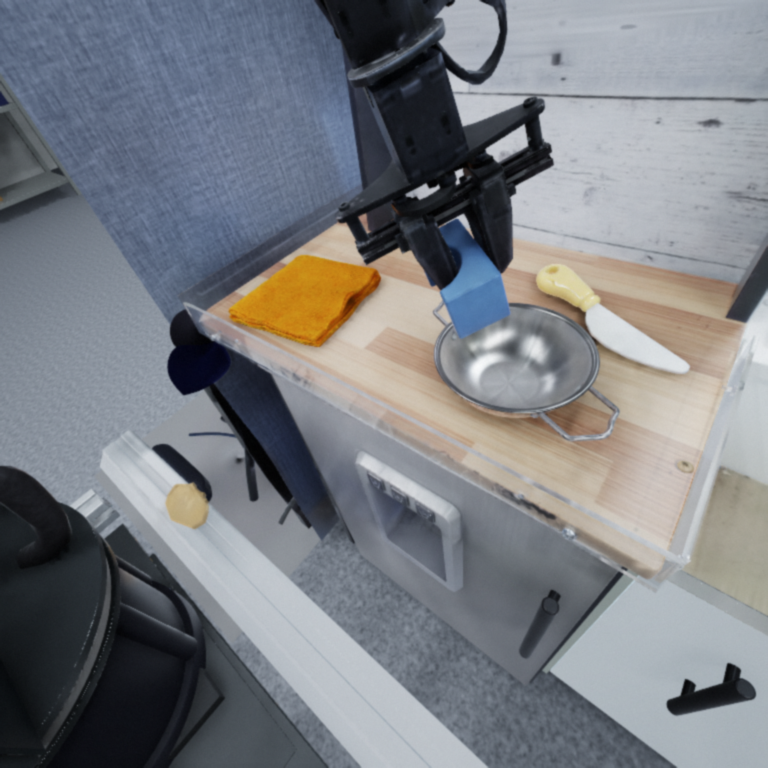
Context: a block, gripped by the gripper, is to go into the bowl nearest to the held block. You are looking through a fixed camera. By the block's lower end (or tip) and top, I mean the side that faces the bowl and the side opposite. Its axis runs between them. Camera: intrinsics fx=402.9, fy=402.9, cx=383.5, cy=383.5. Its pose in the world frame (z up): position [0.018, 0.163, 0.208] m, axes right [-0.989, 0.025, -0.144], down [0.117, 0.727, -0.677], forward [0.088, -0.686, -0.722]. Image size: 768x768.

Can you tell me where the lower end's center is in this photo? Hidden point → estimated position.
(465, 296)
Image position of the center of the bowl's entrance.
(512, 351)
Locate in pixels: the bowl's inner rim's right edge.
(593, 354)
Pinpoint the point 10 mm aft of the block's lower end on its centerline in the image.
(461, 283)
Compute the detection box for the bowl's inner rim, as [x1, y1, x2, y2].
[439, 306, 593, 407]
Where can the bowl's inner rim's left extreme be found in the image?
(439, 348)
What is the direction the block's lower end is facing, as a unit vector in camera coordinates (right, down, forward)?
[0.41, 0.54, 0.74]
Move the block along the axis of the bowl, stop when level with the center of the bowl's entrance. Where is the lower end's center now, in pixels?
(465, 343)
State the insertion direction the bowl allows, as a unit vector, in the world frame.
[0.00, 0.00, -1.00]
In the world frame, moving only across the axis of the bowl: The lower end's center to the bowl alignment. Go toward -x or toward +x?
-x
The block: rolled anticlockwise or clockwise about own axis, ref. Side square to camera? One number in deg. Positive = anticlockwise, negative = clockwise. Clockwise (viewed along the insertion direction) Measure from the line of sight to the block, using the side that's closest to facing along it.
+7
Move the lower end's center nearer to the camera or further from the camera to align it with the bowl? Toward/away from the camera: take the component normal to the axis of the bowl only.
nearer
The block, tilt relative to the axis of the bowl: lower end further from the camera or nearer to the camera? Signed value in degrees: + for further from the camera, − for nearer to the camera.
+10
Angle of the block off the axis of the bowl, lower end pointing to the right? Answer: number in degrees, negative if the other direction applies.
+14
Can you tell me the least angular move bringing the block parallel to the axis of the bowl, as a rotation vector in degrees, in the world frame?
[6, -16, 0]
